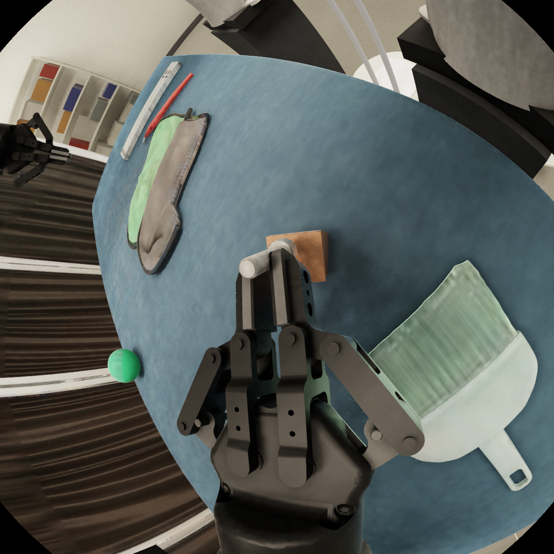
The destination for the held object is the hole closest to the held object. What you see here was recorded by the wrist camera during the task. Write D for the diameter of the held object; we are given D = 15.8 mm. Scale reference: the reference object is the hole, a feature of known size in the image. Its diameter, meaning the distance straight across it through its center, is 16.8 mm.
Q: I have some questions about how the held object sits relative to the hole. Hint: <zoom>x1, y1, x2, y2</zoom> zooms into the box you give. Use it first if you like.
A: <zoom>230, 210, 330, 310</zoom>
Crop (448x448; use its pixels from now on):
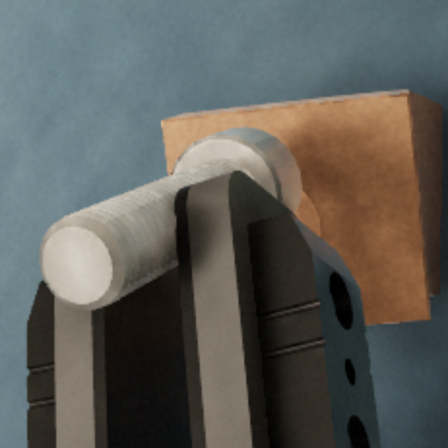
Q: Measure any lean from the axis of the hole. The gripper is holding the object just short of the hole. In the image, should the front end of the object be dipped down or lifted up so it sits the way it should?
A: down
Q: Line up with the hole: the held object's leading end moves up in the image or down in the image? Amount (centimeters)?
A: 0.9 cm down
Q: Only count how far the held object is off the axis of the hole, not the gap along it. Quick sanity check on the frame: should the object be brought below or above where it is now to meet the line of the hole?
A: Below
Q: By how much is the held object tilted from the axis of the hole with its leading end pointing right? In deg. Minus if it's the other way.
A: 12.8
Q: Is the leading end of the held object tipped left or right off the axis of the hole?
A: right
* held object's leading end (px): [249, 183]
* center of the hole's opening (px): [265, 231]
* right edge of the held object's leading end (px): [304, 186]
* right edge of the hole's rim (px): [321, 233]
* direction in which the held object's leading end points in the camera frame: [0.37, -0.26, 0.89]
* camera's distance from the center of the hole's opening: 16.7 cm
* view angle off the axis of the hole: 11.2 degrees
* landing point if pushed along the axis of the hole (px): [260, 171]
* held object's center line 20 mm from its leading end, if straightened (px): [228, 202]
